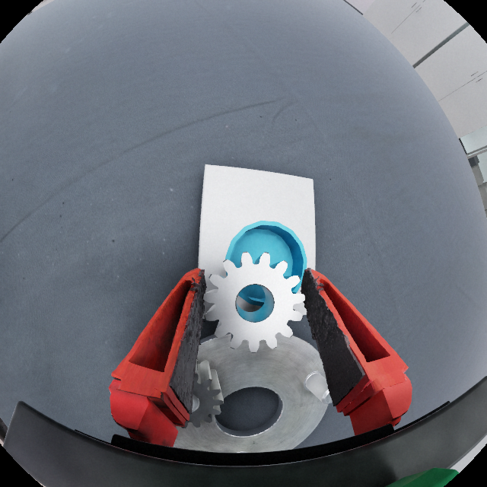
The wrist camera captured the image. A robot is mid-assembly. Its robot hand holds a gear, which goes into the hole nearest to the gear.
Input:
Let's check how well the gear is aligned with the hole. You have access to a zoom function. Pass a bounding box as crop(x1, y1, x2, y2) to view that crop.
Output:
crop(150, 180, 360, 390)
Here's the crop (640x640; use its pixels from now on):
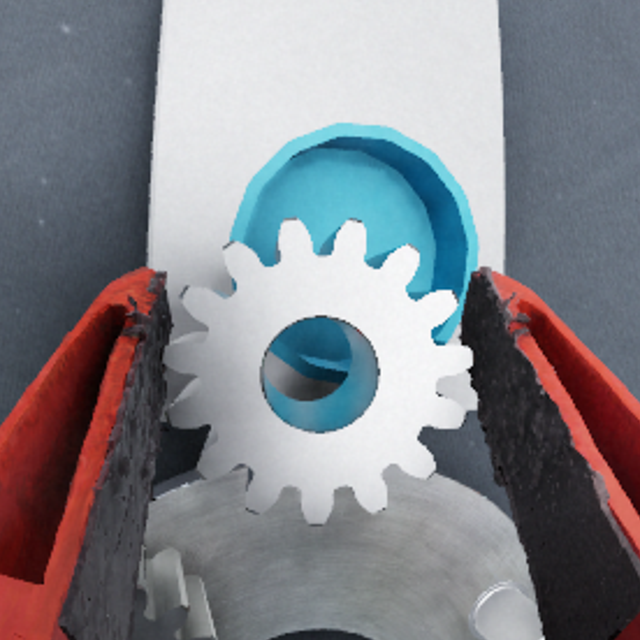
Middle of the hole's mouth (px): (362,254)
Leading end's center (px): (307,357)
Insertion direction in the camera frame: [-0.22, 0.10, 0.97]
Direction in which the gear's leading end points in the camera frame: [-0.04, 0.15, 0.99]
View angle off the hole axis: 19 degrees
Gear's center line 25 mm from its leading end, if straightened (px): (353,384)
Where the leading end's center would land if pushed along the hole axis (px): (293,349)

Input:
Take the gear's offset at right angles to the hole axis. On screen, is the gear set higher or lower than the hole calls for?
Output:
lower

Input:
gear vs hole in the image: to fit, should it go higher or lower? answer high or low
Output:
high

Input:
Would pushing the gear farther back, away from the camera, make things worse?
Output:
No

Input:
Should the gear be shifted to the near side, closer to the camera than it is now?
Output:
No

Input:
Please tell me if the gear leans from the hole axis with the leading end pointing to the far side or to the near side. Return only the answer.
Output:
Far side

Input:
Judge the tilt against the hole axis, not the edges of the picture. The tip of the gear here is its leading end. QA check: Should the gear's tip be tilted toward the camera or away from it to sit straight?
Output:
The tip should be tilted 11° toward the camera.

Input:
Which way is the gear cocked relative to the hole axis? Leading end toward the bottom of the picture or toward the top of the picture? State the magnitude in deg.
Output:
Down, 1 degree
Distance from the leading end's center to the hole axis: 22.0 mm
